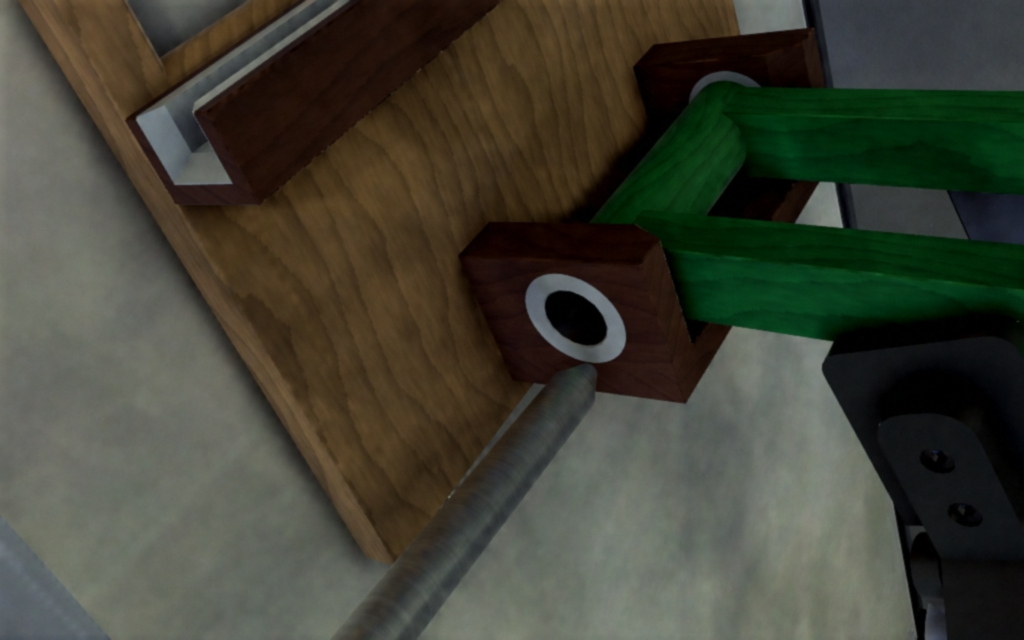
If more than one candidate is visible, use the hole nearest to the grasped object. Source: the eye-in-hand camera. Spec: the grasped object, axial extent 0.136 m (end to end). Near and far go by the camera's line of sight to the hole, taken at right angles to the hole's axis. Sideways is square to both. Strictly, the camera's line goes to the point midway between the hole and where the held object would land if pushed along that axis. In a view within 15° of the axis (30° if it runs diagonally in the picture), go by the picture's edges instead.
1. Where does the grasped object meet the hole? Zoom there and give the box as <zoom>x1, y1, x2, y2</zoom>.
<zoom>440, 250, 720, 530</zoom>
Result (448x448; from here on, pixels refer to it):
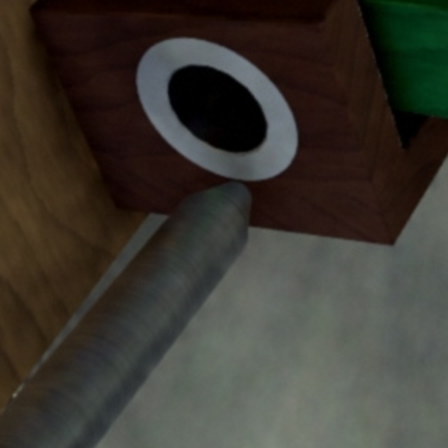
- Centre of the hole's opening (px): (216, 109)
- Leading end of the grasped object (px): (237, 193)
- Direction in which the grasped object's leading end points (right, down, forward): [0.45, -0.44, 0.78]
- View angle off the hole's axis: 52°
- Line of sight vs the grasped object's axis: 38°
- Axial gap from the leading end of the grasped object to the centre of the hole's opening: 3.2 mm
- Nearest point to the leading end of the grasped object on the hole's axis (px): (203, 126)
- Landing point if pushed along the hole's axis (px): (250, 176)
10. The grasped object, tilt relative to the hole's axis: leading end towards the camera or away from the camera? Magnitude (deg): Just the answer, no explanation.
Away, 16°
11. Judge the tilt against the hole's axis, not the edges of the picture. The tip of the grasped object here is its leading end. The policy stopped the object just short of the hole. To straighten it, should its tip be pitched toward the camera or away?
Its tip should be pitched toward the camera.
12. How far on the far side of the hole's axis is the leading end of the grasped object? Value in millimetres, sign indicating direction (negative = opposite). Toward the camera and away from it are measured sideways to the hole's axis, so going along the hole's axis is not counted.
6.4
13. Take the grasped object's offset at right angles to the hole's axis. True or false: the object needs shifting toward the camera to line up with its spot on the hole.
True
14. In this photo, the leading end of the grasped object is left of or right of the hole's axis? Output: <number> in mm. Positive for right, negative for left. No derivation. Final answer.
7.8
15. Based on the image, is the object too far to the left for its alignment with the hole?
No
